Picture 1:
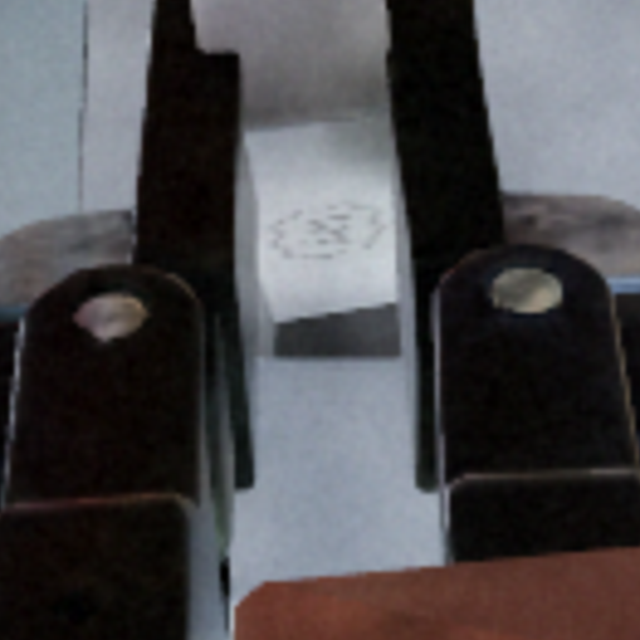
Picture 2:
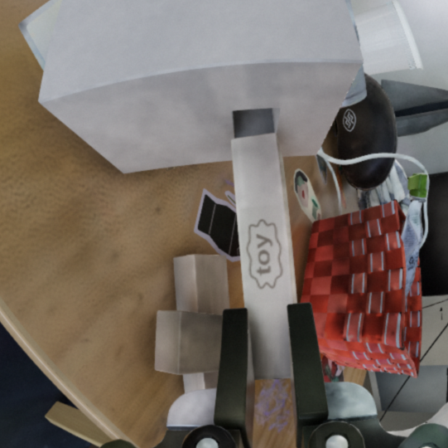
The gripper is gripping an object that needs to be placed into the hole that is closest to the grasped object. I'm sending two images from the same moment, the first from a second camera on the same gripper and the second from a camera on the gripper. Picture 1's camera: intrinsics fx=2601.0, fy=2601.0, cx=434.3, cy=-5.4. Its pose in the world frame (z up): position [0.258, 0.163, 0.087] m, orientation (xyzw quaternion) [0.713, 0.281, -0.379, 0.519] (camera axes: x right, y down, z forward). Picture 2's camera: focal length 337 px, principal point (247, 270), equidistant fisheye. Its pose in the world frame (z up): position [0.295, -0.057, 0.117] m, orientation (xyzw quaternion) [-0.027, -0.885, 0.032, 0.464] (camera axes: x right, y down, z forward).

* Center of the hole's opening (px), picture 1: (331, 241)
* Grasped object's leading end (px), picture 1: (324, 197)
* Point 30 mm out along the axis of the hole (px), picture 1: (321, 174)
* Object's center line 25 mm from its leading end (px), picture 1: (313, 136)
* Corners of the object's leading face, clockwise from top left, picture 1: (237, 96), (375, 74), (412, 300), (271, 323)
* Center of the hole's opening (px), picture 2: (255, 126)
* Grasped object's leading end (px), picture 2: (258, 148)
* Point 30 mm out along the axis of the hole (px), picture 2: (263, 210)
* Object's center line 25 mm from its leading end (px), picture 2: (265, 218)
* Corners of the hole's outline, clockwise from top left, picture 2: (230, 110), (280, 107), (275, 139), (234, 142)
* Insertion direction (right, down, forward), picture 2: [-0.08, -1.00, 0.03]
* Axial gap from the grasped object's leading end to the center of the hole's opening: 7 mm
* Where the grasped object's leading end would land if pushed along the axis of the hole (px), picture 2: (257, 130)
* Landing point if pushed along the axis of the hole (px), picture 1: (326, 212)
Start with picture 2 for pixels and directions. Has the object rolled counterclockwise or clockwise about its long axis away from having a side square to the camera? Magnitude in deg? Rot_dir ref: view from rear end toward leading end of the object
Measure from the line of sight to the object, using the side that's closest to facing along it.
6 degrees counterclockwise
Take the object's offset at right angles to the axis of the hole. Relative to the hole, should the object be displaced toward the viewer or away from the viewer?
Toward the viewer
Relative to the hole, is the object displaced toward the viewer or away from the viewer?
Away from the viewer
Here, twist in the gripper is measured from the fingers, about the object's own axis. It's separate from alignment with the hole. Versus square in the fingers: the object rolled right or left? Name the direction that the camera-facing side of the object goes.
Left
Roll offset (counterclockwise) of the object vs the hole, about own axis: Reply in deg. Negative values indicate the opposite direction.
10
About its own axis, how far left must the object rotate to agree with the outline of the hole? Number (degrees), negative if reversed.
-10
